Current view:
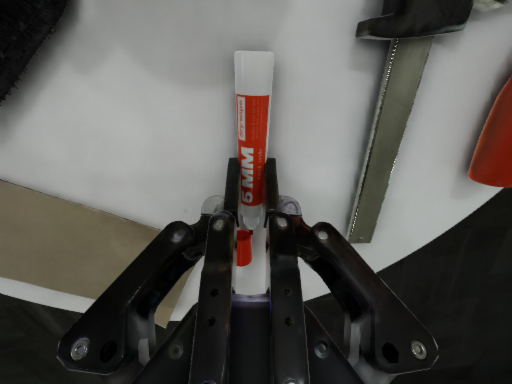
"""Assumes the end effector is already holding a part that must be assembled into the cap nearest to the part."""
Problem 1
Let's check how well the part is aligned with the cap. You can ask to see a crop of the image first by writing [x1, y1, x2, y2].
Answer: [200, 170, 300, 270]
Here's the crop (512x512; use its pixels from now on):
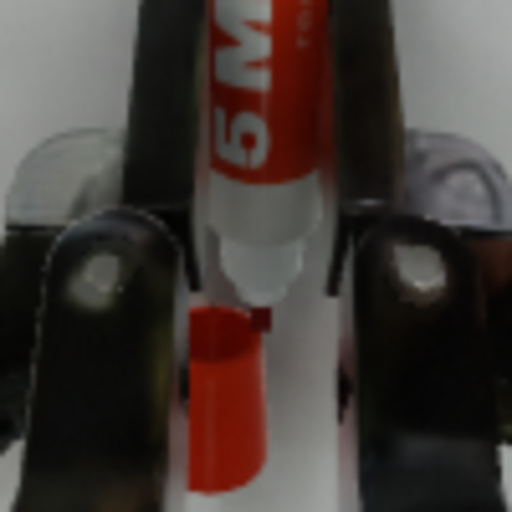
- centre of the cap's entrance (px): (212, 334)
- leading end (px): (260, 323)
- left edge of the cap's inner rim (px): (171, 333)
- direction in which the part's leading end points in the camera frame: [-0.03, 0.84, 0.54]
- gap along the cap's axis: 3.5 mm
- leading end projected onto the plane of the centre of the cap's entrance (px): (259, 342)
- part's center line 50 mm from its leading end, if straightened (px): (273, 3)
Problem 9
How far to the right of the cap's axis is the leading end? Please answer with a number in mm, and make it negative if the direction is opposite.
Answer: 7.1
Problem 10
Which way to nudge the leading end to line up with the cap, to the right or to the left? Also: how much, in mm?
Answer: left, 7.1 mm
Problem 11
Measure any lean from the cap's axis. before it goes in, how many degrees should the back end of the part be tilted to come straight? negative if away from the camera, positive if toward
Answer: -5.3°
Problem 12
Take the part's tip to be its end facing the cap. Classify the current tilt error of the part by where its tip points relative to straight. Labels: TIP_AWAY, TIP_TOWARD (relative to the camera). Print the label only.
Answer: TIP_AWAY
